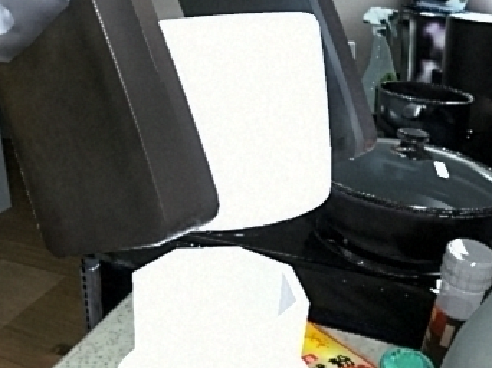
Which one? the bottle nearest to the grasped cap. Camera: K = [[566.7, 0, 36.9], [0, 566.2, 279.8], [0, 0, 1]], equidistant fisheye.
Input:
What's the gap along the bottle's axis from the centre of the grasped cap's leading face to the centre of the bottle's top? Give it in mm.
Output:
14.0 mm
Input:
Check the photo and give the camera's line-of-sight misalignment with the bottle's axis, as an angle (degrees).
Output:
59.0°
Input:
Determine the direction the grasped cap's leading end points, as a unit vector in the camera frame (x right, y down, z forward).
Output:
[0.15, 0.90, 0.40]
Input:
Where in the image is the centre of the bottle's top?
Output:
(218, 287)
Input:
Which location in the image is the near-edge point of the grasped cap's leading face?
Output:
(205, 235)
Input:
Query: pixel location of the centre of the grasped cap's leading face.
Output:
(208, 191)
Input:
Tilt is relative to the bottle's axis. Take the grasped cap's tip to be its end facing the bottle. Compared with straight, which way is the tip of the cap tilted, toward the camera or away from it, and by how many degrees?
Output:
Toward the camera, 4.8°
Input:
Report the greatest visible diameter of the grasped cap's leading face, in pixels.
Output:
241 px
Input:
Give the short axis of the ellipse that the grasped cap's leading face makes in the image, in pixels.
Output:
72 px
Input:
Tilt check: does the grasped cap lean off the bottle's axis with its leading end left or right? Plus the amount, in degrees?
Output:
right, 3.3°
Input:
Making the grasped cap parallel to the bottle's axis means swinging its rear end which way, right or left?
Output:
right
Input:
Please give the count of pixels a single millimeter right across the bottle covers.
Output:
7.1
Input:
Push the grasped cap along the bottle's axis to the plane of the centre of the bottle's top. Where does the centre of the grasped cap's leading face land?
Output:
(206, 284)
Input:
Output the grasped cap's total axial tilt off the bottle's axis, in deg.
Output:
5.8°
